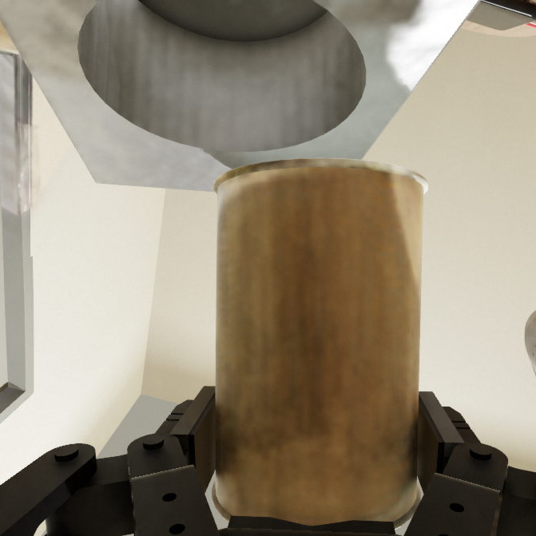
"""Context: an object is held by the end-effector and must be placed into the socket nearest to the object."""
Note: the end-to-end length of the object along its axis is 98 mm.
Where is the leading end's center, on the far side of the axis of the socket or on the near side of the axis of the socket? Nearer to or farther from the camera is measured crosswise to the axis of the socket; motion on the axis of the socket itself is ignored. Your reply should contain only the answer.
Far side

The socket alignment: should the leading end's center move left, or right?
Left

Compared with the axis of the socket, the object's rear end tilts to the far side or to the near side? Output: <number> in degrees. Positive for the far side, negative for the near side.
10

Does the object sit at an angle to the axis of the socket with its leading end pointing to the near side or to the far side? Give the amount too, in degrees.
10° to the near side

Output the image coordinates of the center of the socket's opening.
(229, 88)

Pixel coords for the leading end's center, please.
(320, 187)

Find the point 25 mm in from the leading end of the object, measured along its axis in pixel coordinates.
(319, 266)

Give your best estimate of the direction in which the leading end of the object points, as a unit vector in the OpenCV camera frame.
[0.00, -1.00, -0.04]

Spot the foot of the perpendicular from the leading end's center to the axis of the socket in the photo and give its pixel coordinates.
(228, 133)

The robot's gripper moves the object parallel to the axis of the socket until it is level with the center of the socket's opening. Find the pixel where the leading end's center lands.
(319, 151)

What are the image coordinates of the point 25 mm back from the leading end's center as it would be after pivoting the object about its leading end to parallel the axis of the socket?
(321, 263)
